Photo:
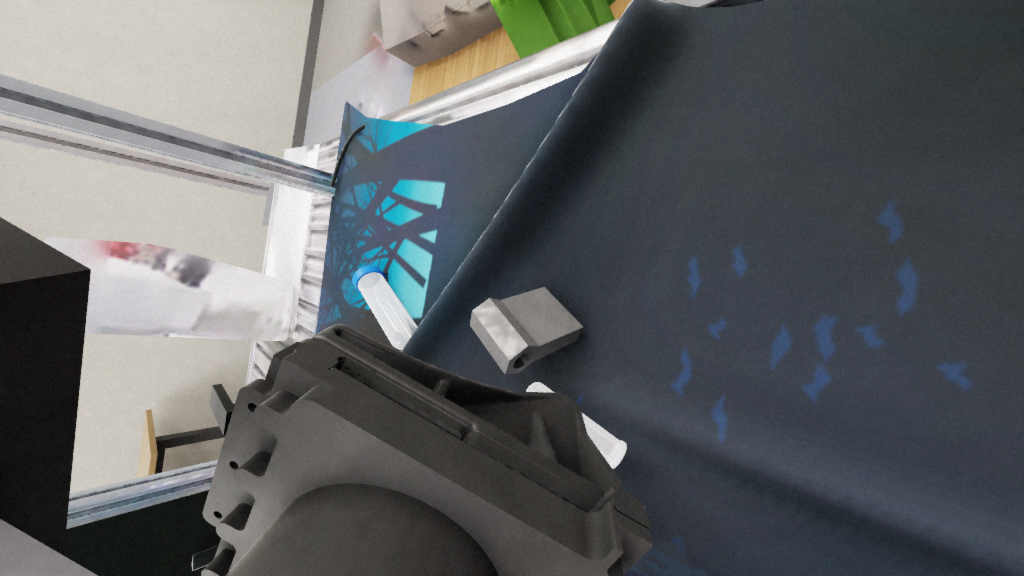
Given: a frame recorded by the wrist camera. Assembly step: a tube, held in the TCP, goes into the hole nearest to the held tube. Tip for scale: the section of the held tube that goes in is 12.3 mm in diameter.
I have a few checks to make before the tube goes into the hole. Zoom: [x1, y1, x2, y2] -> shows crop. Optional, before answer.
[430, 340, 580, 490]
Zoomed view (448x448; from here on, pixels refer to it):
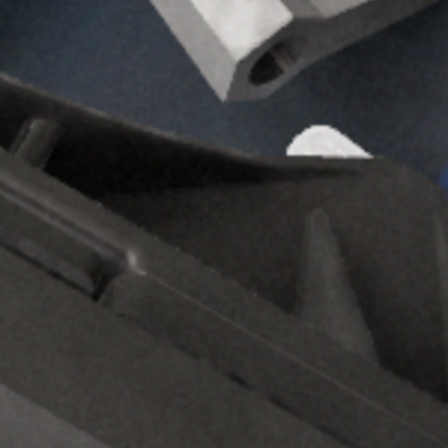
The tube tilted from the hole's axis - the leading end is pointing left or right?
Left
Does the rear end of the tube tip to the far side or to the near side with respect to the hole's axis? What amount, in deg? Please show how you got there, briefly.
If it were straight, the tube would be seen about 71° from end-on
It's seen about 88° from end-on
Its rear end leans 88 - 71 = 17° to the far side, so its leading end points to the near side
Answer: 17° to the far side
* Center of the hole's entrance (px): (278, 60)
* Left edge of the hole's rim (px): (249, 82)
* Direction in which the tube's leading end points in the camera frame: [-0.81, -0.54, 0.23]
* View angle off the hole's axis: 67°
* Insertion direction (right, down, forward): [-0.56, -0.63, 0.55]
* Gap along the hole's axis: 13.7 mm
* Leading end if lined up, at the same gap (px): (322, 118)
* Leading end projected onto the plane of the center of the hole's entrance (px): (248, 83)
